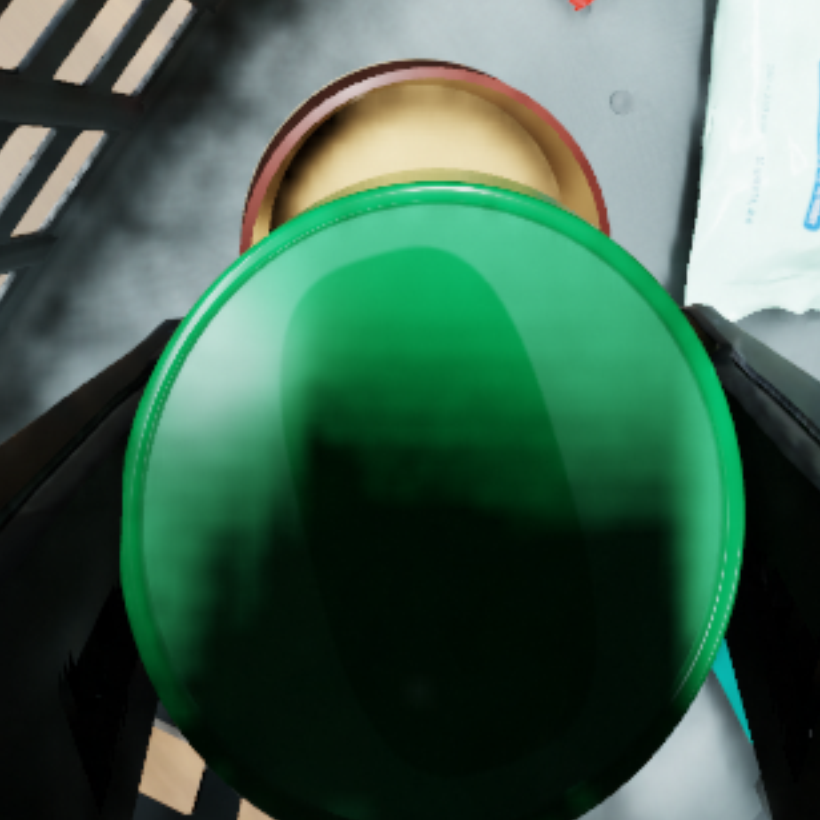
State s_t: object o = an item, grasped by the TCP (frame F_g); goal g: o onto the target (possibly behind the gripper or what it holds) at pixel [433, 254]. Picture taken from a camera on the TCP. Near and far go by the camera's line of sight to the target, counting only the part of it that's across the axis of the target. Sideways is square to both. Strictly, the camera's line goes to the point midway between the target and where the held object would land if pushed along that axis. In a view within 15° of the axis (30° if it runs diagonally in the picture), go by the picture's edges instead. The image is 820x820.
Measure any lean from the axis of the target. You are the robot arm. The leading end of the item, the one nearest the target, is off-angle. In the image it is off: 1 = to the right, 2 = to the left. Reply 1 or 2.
1
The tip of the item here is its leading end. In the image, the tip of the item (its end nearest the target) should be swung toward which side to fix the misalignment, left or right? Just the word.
left
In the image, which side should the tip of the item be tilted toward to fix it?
Left
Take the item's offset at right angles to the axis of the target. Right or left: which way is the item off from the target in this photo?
It's off to the left.
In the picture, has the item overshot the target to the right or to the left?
It has overshot to the left.
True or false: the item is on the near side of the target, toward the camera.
False
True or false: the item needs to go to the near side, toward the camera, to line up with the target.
True
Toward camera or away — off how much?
18 mm away from the camera.
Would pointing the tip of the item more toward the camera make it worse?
No
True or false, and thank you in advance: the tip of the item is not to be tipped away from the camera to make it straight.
True
